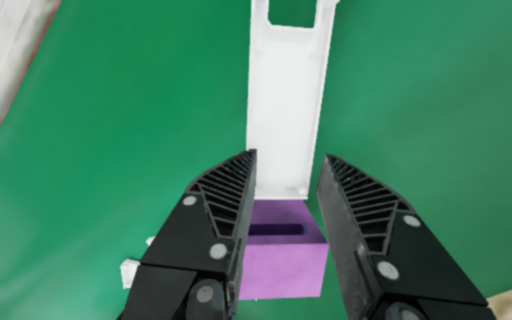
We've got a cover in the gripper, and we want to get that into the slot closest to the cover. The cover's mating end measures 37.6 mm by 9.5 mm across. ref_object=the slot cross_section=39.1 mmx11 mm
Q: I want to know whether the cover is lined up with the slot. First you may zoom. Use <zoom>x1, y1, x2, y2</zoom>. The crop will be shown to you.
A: <zoom>100, 0, 400, 300</zoom>
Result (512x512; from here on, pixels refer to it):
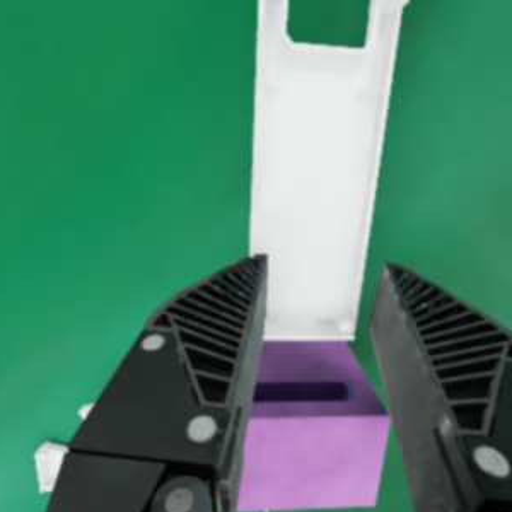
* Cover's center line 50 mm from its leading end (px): (314, 184)
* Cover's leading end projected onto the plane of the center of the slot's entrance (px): (296, 391)
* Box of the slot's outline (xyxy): [242, 381, 348, 402]
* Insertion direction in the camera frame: [-0.04, 0.95, 0.30]
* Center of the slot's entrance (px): (296, 391)

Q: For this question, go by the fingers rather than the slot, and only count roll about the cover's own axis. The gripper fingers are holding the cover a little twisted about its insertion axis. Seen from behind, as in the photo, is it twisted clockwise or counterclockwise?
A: Counterclockwise

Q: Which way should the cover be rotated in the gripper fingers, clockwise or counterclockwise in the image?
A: Clockwise
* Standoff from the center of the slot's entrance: 24 mm
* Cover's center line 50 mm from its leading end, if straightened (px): (312, 184)
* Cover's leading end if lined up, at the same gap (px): (300, 333)
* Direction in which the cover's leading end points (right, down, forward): [-0.05, 0.95, 0.31]
